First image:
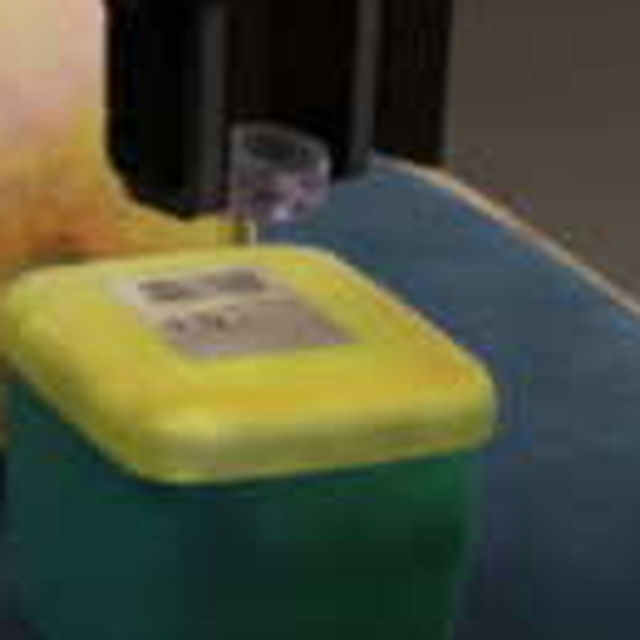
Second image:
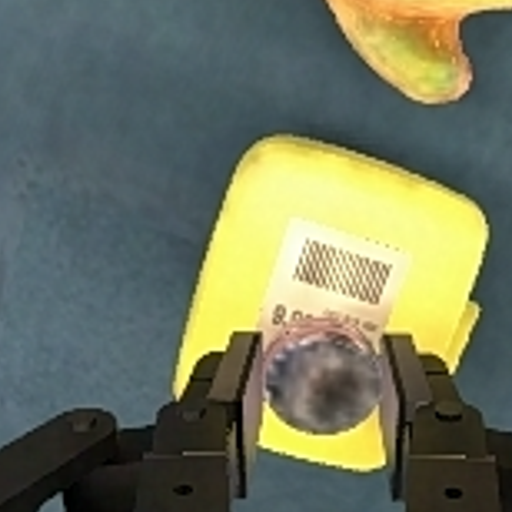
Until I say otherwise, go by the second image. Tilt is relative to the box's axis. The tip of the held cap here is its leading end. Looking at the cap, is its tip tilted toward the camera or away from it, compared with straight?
toward
